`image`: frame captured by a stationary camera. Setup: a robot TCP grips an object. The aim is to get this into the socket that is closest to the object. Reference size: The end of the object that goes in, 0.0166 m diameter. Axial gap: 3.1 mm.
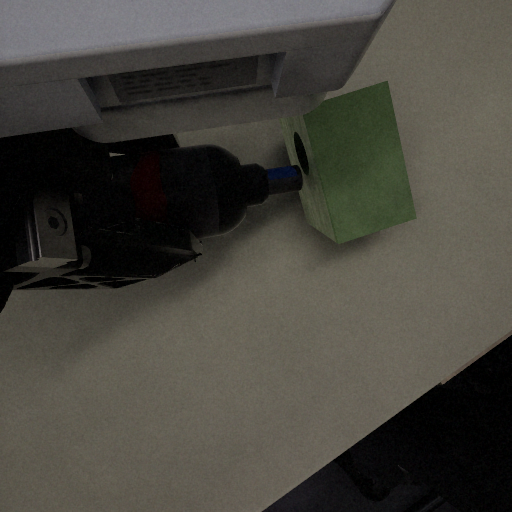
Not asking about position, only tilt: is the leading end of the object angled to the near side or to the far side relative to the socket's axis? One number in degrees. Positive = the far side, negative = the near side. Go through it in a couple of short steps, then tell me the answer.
If it were straight, the object would be seen about 79° from end-on
It's seen about 72° from end-on
Its tail end leans 79 - 72 = 7° to the near side, so its leading end points to the far side
Final answer: +7
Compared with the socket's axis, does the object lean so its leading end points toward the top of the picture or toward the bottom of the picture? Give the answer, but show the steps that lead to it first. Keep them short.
Leading end at (298, 177)
50 mm back along its center line: (174, 196)
If it were straight, that would be at (179, 215)
The difference has a component of 19.9 px toward the top of the picture
At about 2.61 px/mm, that's 19.9 / 2.61 = 7.6 mm
Its tail end leans asin(7.6 / 50) = 9° that way, so its leading end points toward the bottom of the picture
Final answer: Down
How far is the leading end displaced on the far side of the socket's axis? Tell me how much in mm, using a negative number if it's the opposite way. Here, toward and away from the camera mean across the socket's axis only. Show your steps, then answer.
Leading end at (298, 177), socket at (301, 153)
Gap along the axis ≈ 3.1 mm
Pushed straight in, it lands at (305, 175)
Its miss has a component of 1.5 px to the far side
Scale that way ≈ 0.51 px/mm
Offset = 1.5 / 0.51 = 2.9 mm
Final answer: +2.9
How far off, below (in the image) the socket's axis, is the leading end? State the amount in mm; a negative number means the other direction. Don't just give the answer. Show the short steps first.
Leading end at (298, 177), socket at (301, 153)
Gap along the axis ≈ 3.1 mm
Pushed straight in, it lands at (305, 175)
Its miss has a component of 21.8 px toward the bottom of the picture
Scale that way ≈ 2.55 px/mm
Offset = 21.8 / 2.55 = 8.5 mm
Final answer: +8.5
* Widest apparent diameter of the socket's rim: 45 px
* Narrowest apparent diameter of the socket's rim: 9 px
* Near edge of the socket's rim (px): (305, 151)
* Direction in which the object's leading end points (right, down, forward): [0.96, -0.18, 0.20]
